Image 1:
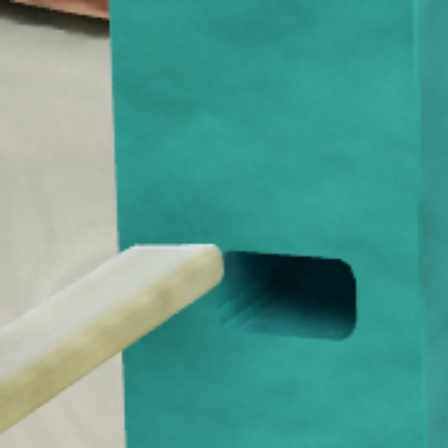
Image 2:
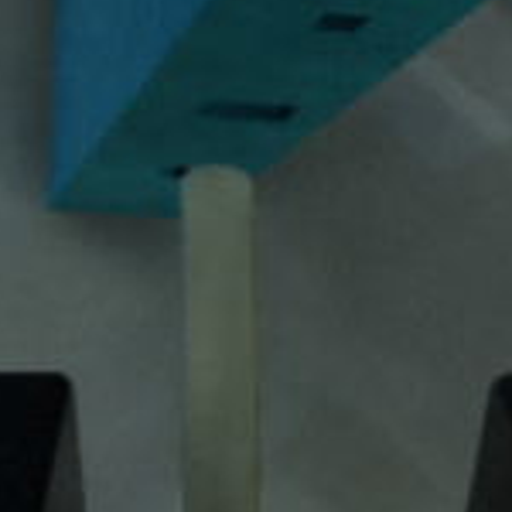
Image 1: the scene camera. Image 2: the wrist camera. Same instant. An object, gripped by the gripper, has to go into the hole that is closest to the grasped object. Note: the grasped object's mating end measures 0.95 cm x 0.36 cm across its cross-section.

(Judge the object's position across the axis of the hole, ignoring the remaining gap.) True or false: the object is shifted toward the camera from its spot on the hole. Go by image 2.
True

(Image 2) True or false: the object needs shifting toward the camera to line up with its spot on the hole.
False

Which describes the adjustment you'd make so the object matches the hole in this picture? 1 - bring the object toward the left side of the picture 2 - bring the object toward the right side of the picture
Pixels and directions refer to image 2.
2

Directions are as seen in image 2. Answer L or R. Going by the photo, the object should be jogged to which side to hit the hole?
R

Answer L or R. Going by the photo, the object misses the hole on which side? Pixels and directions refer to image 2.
L
